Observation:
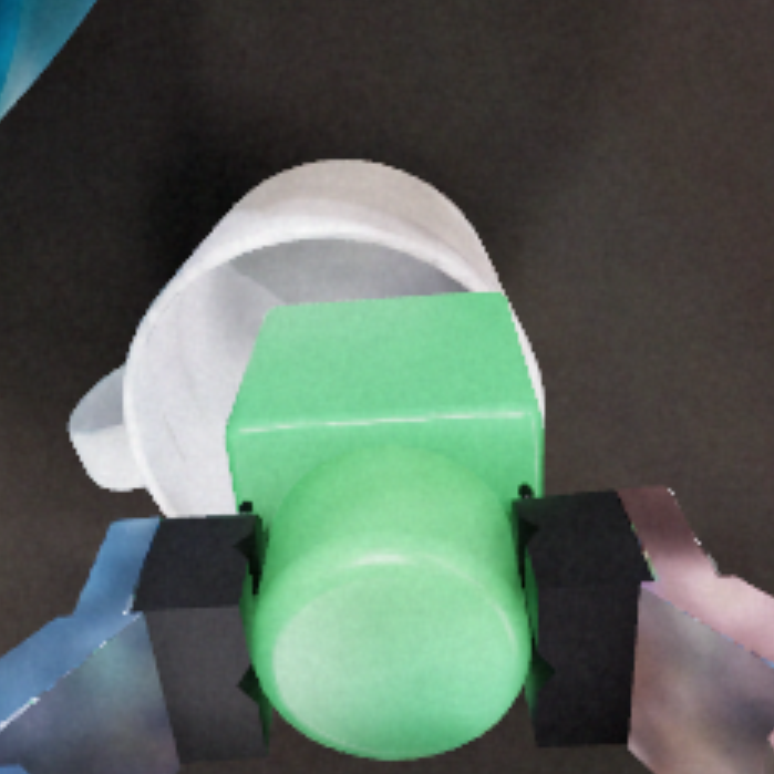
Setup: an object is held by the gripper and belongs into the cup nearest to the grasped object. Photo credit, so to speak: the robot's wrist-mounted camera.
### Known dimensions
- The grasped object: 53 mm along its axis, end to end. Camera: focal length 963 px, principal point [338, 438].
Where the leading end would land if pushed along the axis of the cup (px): [392, 377]
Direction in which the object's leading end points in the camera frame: [0.05, -0.46, 0.88]
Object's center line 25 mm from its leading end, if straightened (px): [389, 516]
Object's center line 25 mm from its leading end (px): [390, 501]

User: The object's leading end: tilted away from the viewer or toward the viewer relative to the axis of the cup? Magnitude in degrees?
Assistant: 5° away

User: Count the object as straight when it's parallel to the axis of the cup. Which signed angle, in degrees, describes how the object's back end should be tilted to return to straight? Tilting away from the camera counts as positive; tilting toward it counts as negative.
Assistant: +5°
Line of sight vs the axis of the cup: 32°
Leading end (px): [391, 405]
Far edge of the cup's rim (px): [319, 582]

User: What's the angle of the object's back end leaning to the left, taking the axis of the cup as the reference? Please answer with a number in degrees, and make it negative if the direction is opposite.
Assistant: 0

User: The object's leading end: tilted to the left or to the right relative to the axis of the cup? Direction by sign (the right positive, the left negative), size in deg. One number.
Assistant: 0
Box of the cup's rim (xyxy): [135, 239, 529, 583]
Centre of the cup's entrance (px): [328, 429]
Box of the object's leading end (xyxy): [262, 286, 510, 510]

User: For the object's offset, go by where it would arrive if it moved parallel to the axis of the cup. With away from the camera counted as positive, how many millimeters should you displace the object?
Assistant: 9.7 mm

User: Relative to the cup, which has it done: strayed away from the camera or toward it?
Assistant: toward
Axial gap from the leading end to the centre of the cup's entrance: 8.2 mm
